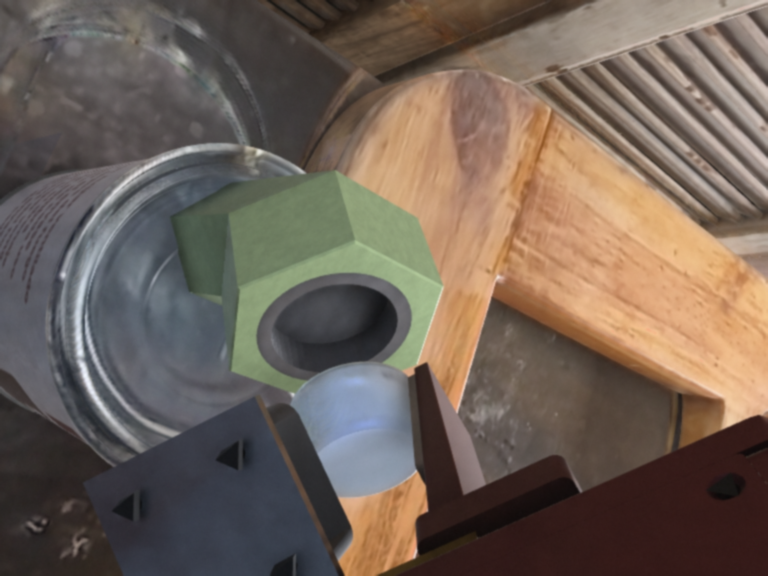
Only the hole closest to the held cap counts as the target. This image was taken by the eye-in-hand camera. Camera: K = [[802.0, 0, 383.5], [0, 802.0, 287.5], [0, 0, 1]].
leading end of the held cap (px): (352, 404)
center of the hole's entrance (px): (335, 330)
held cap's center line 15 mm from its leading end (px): (364, 455)
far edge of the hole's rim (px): (344, 369)
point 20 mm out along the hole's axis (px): (349, 391)
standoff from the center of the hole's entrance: 19.9 mm
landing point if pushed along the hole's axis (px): (338, 344)
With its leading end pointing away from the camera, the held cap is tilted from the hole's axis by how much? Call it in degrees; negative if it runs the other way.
1
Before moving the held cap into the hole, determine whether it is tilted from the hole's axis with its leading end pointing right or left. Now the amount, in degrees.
0 deg
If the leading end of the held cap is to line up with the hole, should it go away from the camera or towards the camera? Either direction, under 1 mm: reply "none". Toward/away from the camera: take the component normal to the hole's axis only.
towards
